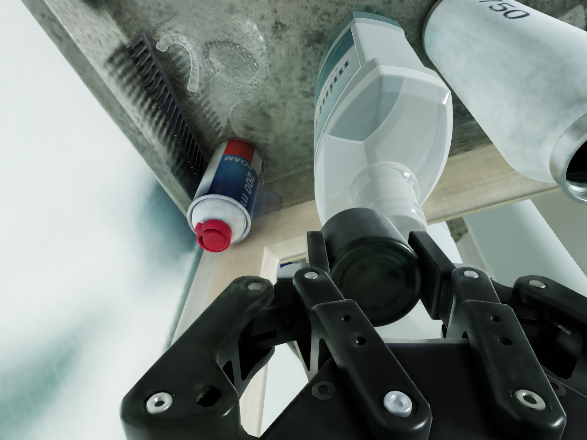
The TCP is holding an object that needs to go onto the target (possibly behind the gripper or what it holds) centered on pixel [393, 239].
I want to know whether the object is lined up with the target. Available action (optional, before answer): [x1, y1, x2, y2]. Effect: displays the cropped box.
[260, 150, 480, 370]
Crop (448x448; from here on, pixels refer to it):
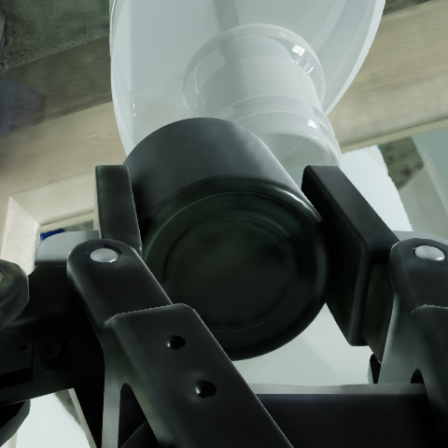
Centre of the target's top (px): [272, 183]
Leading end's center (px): [197, 196]
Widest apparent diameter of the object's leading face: 170 px
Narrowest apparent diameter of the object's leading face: 152 px
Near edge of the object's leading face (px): [177, 119]
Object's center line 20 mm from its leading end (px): [212, 230]
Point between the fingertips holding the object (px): [209, 202]
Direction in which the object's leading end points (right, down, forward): [-0.01, -0.31, 0.95]
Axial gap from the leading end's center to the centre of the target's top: 8.1 mm
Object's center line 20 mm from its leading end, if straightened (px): [204, 257]
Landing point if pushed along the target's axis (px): [194, 174]
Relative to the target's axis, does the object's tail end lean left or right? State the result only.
Right
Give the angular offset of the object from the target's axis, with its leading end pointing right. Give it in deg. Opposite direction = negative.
-8
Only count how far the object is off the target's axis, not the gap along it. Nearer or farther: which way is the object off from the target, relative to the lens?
Nearer
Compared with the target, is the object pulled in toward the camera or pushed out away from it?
Pulled in
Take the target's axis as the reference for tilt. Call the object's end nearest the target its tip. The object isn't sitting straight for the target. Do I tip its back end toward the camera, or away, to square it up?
Away
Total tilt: 22°
